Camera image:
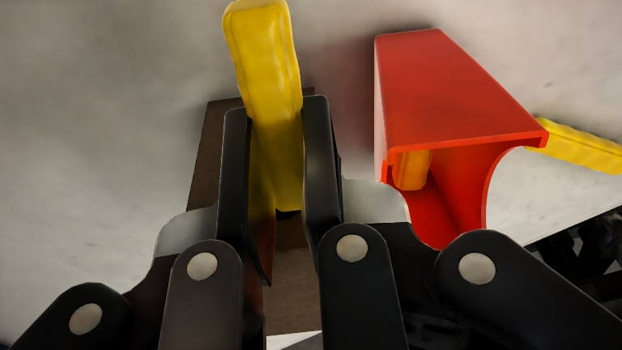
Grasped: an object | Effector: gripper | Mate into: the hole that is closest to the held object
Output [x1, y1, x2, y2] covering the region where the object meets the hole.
[150, 40, 420, 310]
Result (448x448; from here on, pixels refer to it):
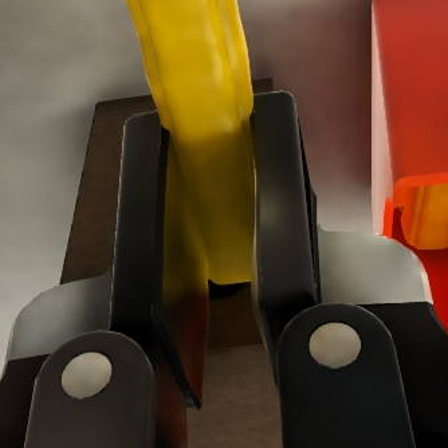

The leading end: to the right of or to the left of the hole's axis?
Right

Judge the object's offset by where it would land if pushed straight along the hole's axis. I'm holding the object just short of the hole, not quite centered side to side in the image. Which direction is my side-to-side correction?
Leftward.

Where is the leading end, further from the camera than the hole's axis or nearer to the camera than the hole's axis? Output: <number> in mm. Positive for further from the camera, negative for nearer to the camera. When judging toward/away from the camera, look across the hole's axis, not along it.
-5.2

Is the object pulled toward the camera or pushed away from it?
pulled

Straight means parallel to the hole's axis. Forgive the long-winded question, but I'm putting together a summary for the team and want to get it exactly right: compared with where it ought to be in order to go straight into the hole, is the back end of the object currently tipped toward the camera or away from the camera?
Away

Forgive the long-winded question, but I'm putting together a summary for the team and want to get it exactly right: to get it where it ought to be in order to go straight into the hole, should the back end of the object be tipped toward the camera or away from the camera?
Toward

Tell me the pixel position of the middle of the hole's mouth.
[209, 270]

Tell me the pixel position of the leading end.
[242, 264]

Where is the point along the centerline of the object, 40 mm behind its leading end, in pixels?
[191, 39]

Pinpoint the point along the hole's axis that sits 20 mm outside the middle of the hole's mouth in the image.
[185, 183]

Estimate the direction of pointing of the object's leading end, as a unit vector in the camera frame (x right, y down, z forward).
[0.14, 0.76, 0.63]

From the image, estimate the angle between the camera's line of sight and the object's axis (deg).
48°

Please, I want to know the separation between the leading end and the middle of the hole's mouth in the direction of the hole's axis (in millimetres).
5.0 mm

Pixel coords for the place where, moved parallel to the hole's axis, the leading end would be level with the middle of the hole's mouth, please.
[246, 284]

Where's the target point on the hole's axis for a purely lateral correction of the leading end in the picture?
[204, 250]
